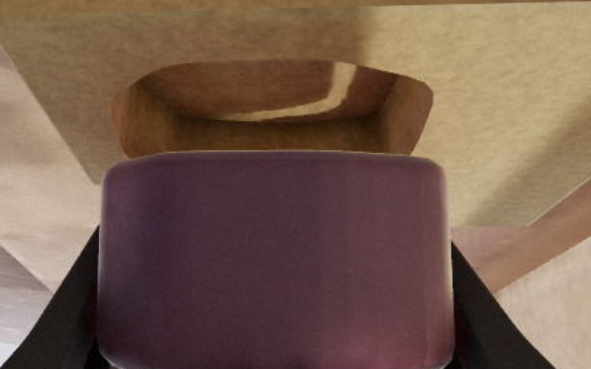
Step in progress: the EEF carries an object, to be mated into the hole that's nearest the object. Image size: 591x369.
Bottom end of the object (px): (275, 172)
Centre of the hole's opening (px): (274, 145)
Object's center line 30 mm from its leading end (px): (276, 321)
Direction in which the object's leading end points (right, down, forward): [0.00, -0.99, 0.13]
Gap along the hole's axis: 8.2 mm
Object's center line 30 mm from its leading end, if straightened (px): (278, 320)
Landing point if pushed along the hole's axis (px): (274, 137)
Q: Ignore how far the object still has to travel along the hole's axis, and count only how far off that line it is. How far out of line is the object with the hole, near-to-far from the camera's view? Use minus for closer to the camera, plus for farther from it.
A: -3.9 mm
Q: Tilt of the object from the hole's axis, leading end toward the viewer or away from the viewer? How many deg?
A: Toward, 16°
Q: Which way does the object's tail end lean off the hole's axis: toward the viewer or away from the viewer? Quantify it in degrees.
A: Away, 16°
